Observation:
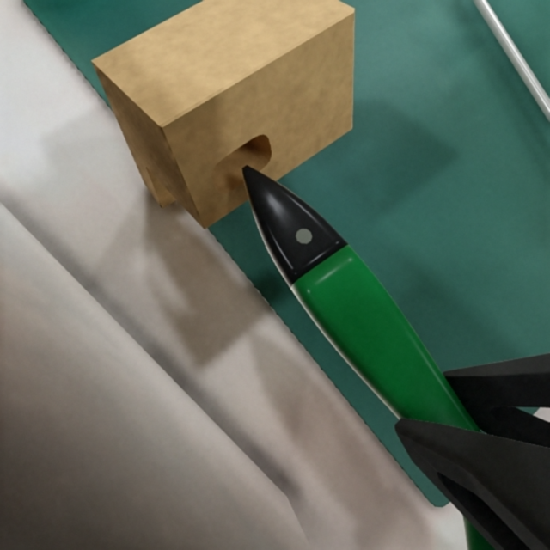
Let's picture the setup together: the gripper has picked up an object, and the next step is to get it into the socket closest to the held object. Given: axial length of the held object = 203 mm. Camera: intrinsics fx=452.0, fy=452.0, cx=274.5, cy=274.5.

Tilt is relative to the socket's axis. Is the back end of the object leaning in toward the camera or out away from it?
away
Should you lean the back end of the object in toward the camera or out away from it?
toward
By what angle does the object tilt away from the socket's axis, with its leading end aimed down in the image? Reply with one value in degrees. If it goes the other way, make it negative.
-10
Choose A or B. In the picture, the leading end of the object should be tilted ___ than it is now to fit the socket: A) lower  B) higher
A
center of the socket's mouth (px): [242, 164]
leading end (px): [244, 168]
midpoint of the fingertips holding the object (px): [426, 414]
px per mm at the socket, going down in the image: 3.3
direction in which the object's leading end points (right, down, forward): [-0.59, -0.79, 0.17]
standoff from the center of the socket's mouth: 1.4 mm
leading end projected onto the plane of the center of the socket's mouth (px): [241, 166]
